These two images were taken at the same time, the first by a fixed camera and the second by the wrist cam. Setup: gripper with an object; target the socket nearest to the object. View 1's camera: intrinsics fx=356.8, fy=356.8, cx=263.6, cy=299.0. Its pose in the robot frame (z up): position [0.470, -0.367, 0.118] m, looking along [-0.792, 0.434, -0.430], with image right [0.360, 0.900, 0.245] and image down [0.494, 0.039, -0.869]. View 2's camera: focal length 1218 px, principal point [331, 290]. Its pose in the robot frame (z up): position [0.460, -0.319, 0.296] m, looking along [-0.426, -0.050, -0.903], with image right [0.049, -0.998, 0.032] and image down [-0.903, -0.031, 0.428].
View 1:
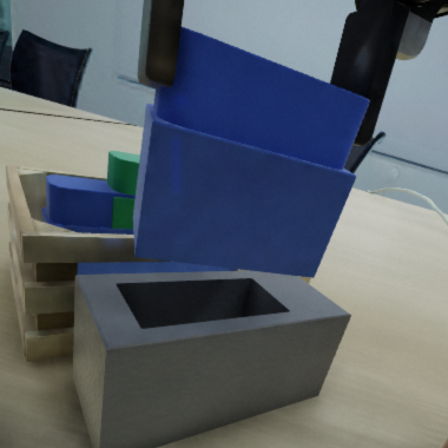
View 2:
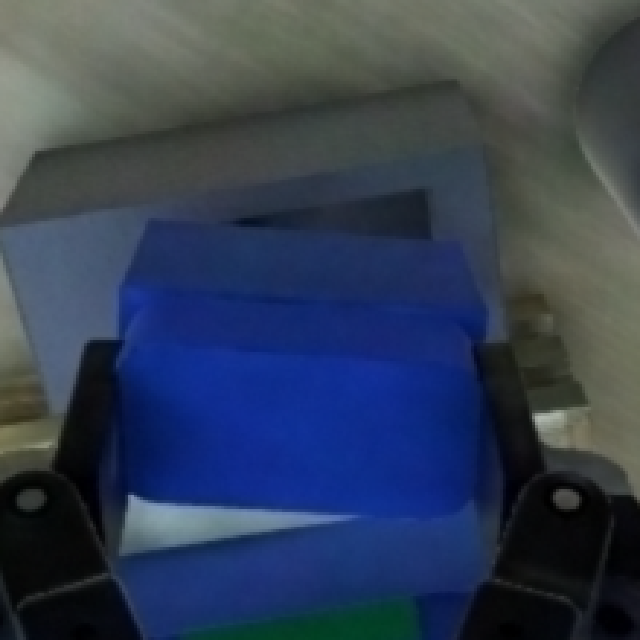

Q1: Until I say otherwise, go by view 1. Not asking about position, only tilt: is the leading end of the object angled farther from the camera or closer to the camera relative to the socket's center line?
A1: Farther
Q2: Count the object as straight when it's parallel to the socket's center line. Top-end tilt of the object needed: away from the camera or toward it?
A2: The top end needs tilting 4° away from the camera.
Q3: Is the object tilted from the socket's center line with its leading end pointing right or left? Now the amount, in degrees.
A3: 3° left
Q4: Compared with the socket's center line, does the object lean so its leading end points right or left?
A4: Left
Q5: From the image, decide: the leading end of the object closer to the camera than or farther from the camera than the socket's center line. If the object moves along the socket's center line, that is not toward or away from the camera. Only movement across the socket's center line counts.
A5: Closer
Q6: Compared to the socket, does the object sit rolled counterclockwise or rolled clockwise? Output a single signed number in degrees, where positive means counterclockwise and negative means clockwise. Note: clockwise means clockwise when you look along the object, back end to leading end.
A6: -15
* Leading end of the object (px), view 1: [224, 247]
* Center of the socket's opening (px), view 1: [208, 298]
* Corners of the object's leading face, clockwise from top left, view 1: [132, 216], [285, 241], [314, 278], [134, 257]
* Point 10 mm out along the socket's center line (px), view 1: [212, 276]
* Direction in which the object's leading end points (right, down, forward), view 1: [-0.29, 0.82, 0.49]
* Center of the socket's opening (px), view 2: [300, 277]
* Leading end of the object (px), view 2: [300, 303]
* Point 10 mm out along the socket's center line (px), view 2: [300, 296]
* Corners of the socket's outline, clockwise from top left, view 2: [143, 235], [433, 186], [451, 316], [175, 362]
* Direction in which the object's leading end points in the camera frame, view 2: [-0.02, -0.35, 0.94]
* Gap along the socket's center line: 24 mm
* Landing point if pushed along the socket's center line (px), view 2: [299, 255]
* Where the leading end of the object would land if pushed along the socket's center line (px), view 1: [212, 304]
